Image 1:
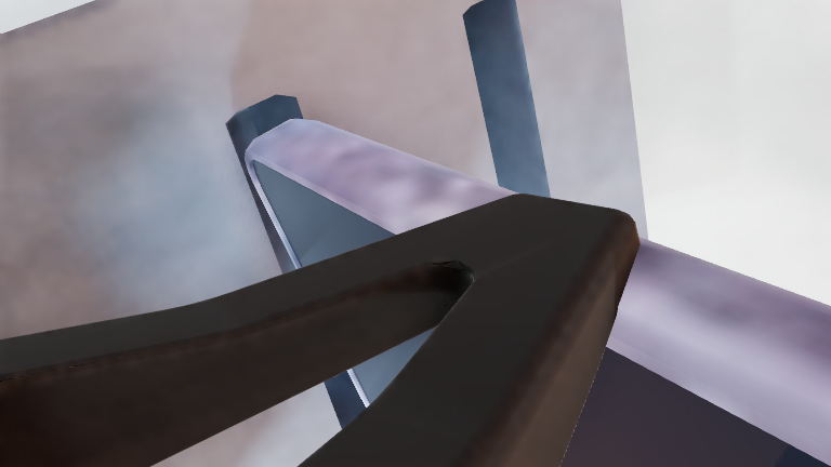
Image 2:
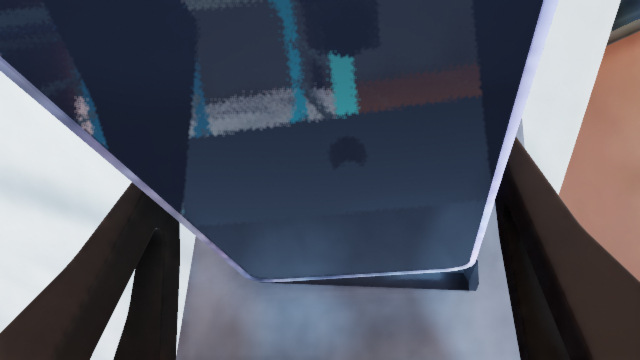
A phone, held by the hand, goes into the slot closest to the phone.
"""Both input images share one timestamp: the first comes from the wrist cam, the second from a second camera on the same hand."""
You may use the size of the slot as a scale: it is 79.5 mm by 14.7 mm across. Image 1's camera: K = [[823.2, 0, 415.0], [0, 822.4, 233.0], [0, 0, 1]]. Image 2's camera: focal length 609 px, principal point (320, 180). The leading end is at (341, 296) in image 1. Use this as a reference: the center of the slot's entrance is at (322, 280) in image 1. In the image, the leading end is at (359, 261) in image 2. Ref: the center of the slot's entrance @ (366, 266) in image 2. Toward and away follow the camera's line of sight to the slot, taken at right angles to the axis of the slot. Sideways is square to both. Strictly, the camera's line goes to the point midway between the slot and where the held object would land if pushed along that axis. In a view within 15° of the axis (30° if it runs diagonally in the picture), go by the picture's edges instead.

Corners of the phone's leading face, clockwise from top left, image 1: (240, 161), (296, 129), (422, 404), (378, 436)
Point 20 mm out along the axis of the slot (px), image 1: (374, 315)
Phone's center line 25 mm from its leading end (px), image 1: (407, 344)
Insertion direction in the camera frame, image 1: [-0.58, -0.28, 0.77]
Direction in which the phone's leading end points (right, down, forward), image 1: [-0.51, -0.26, 0.82]
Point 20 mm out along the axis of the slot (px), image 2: (364, 248)
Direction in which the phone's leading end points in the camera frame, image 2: [0.15, 0.37, 0.92]
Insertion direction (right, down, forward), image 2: [0.10, 0.43, 0.90]
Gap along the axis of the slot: 11.7 mm
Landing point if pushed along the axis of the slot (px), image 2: (360, 271)
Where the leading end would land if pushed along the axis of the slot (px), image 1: (312, 276)
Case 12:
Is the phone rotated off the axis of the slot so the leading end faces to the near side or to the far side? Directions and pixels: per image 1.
Far side
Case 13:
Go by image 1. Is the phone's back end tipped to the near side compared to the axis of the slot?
Yes
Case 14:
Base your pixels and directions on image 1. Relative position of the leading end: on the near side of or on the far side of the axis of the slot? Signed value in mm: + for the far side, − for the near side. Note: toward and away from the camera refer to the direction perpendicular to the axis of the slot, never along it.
-2.6
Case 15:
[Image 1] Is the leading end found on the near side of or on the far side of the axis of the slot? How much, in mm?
2.6 mm to the near side
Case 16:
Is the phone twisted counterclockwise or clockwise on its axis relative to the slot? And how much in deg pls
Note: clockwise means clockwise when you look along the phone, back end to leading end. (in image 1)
5 degrees counterclockwise
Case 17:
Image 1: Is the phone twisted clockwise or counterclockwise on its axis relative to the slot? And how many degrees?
5 degrees counterclockwise
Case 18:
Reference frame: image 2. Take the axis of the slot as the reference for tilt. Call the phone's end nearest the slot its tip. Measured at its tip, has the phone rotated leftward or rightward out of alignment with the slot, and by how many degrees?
Rightward, 4°
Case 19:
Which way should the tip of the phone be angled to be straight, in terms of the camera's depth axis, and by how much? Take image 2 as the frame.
Toward the camera, 3°
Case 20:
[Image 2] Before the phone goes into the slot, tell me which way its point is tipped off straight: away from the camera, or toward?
Away
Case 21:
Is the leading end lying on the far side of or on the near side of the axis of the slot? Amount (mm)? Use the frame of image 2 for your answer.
1.4 mm to the near side
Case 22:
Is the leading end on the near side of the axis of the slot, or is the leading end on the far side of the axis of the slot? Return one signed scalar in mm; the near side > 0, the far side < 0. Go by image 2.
1.4
